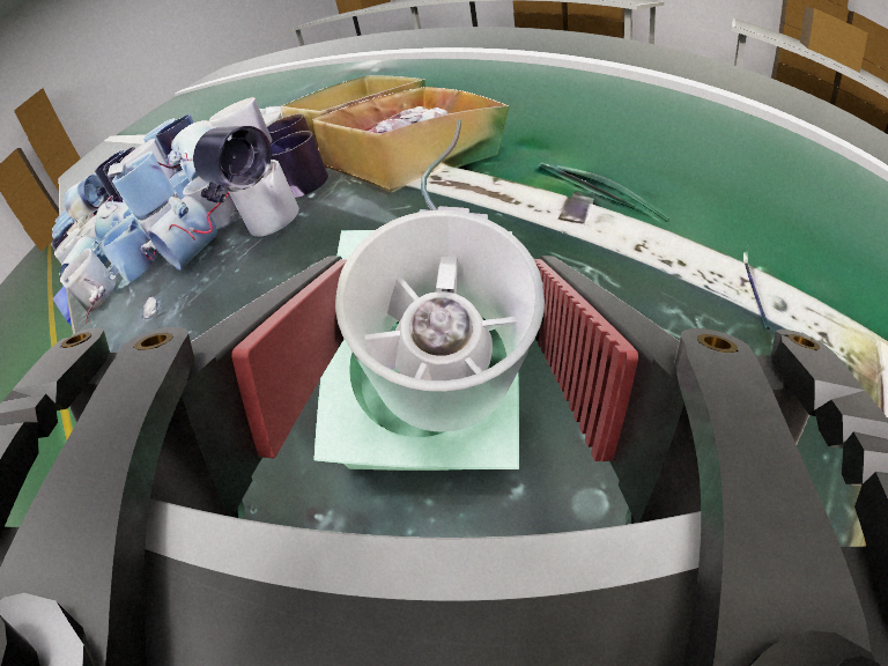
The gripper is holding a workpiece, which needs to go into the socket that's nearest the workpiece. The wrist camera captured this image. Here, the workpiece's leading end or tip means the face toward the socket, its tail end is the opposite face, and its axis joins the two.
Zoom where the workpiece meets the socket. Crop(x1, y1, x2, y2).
crop(290, 190, 620, 520)
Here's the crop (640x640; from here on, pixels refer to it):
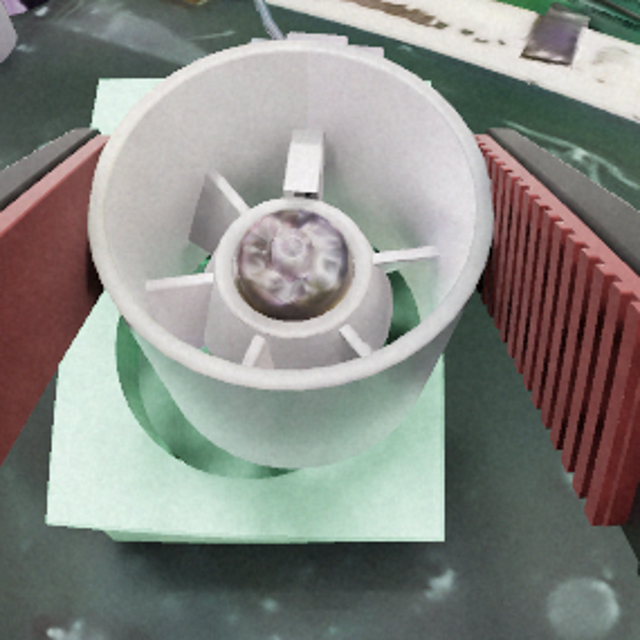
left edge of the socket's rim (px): x=115, y=341
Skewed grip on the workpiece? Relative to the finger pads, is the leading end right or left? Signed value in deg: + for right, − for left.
0
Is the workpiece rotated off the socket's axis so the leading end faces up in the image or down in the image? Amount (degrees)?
down, 6°
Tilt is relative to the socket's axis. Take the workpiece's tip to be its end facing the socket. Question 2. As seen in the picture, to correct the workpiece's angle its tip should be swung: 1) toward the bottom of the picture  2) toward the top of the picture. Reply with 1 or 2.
2
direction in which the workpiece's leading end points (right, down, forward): [0.01, 0.42, 0.91]
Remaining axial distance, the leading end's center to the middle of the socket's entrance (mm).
Unclear when looking along the axis: roughly 0 to 7 mm. A look from the side would help.
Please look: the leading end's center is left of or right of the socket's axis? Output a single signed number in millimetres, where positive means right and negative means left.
+10
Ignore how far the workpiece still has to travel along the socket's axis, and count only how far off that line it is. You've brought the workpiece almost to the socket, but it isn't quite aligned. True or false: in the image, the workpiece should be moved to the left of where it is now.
True
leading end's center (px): x=296, y=333
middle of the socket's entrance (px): x=249, y=341
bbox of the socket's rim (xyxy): [114, 215, 386, 479]
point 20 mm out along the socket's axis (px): x=240, y=315
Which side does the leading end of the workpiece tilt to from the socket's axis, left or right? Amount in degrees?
0°
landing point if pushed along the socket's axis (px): x=296, y=339
